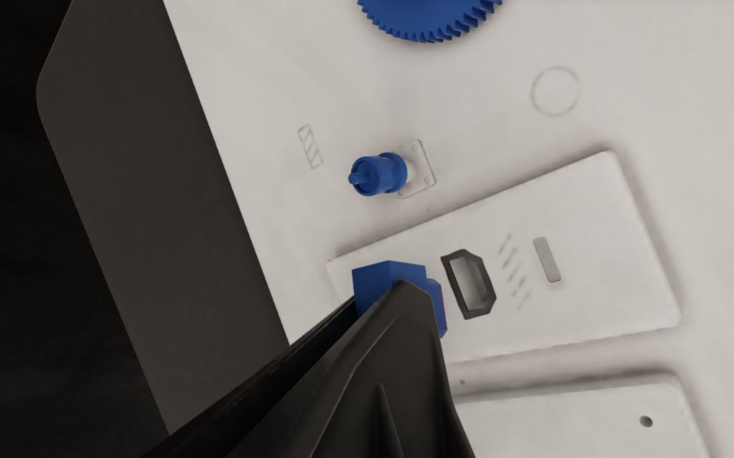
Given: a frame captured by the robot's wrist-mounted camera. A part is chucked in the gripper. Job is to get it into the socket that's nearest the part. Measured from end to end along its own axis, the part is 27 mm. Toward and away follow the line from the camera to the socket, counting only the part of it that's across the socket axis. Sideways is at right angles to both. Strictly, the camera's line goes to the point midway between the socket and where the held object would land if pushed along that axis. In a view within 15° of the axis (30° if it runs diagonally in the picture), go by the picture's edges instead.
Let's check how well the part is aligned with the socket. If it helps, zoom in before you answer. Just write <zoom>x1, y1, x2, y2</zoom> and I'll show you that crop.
<zoom>400, 220, 570, 390</zoom>
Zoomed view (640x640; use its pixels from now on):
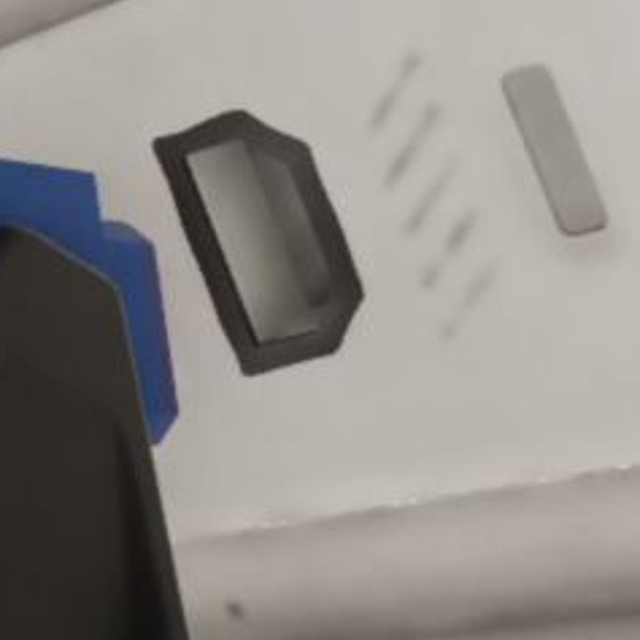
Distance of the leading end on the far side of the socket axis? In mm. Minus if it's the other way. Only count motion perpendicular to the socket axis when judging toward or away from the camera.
-4.0
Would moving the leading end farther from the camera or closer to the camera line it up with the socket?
farther
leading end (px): (121, 335)
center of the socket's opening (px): (263, 239)
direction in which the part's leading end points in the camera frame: [0.62, 0.14, 0.77]
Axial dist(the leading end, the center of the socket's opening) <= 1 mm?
no
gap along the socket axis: 31.7 mm
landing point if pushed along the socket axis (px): (300, 224)
